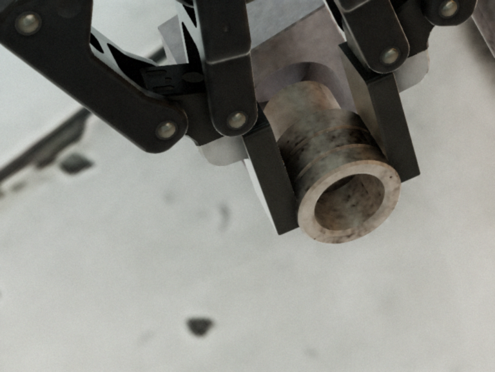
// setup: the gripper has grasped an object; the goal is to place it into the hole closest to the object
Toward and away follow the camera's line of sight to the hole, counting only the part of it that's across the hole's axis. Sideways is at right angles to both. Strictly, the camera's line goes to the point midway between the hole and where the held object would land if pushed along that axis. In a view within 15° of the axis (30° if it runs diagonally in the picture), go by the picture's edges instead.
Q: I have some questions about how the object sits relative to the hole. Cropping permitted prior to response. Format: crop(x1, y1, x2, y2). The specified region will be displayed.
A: crop(170, 30, 390, 250)
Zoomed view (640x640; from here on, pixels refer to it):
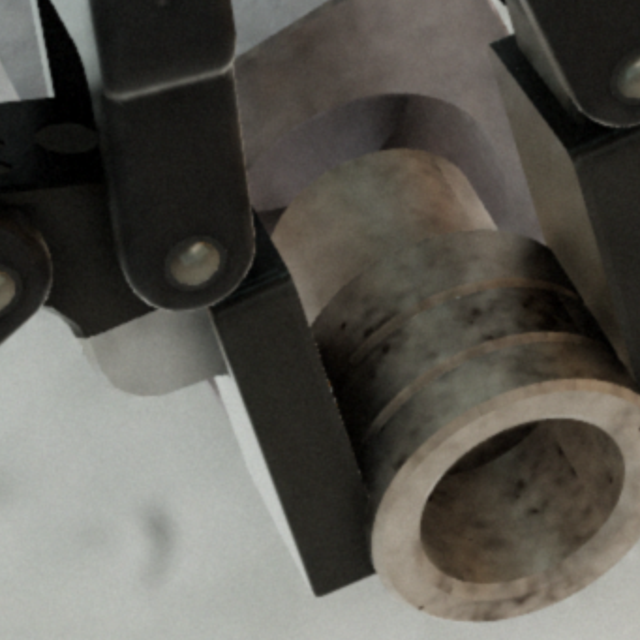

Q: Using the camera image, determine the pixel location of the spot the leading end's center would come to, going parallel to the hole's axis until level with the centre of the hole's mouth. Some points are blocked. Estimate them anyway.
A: (360, 220)

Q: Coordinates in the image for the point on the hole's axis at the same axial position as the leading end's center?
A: (371, 237)

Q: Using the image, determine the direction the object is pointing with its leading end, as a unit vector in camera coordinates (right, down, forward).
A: [-0.33, -0.65, 0.68]

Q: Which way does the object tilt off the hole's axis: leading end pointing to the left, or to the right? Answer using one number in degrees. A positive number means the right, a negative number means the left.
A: 1

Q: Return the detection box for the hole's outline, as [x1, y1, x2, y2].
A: [218, 93, 505, 346]

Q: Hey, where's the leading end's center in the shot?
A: (369, 234)

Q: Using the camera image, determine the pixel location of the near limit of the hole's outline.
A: (300, 123)

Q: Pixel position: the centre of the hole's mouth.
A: (362, 223)

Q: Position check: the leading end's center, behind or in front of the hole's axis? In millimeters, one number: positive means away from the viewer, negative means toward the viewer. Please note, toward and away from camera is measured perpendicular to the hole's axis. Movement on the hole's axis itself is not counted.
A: -0.5

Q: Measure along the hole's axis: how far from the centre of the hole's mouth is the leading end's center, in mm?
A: 2.6 mm

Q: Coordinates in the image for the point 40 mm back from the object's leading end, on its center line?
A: (516, 491)

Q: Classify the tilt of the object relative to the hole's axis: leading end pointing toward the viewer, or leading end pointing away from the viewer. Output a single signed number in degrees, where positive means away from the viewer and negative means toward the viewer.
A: -3

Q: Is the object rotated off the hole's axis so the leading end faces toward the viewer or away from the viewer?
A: toward
